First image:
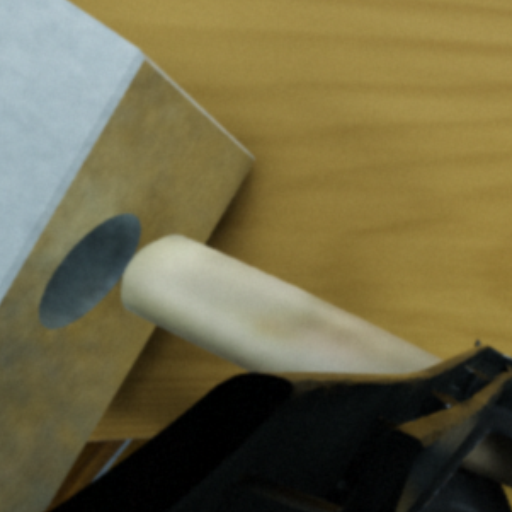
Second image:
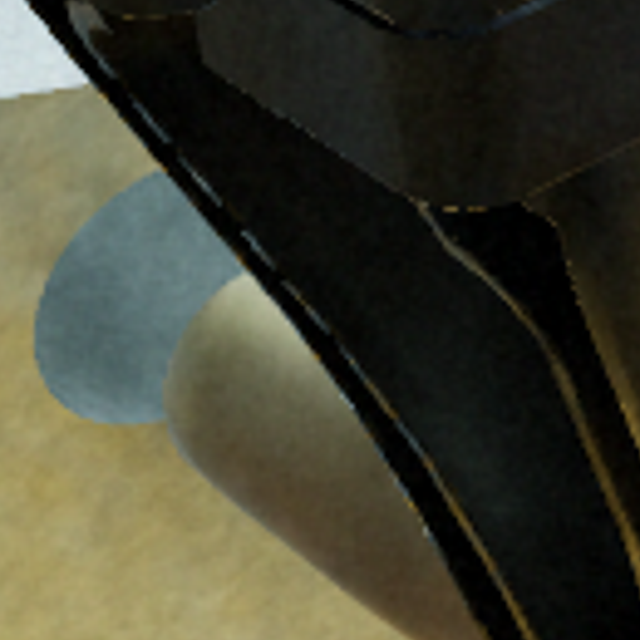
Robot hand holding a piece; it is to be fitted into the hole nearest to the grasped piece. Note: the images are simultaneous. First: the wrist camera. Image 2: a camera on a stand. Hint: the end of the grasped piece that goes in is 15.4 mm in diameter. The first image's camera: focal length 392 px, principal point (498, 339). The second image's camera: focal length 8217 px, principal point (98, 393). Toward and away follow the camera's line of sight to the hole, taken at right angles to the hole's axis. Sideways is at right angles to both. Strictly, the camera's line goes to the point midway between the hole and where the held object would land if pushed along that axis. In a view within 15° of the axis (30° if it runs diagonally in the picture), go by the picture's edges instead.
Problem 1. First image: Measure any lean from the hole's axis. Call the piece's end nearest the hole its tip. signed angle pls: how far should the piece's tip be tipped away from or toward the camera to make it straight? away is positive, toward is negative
-12°
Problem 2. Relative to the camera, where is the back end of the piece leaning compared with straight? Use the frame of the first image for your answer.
Toward the camera
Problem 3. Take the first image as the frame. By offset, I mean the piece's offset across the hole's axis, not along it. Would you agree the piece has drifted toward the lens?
No
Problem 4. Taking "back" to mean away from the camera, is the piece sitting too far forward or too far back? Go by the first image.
too far back
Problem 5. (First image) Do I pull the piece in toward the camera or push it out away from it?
Pull it in toward the camera, 2.0 mm.
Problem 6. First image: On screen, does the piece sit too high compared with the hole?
Yes
